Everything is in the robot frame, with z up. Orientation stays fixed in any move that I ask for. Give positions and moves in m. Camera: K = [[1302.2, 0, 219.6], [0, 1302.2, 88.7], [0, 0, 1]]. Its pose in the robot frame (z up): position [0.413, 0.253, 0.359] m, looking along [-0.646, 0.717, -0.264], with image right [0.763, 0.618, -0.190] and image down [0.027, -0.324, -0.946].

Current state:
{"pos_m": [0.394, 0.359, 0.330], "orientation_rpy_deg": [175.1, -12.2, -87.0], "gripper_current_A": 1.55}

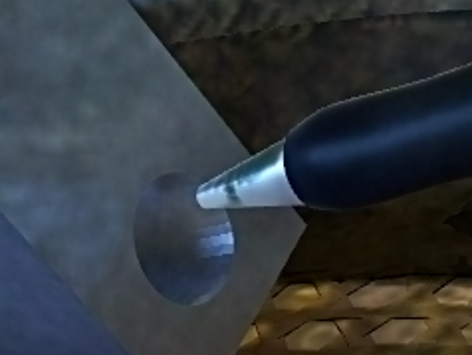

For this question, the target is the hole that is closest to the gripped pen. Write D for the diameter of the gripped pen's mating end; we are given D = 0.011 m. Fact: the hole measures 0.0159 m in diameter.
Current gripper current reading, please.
1.55 A

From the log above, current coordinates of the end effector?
[0.394, 0.359, 0.330]

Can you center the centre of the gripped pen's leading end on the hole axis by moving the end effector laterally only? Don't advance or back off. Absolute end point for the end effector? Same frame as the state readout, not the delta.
[0.395, 0.363, 0.325]
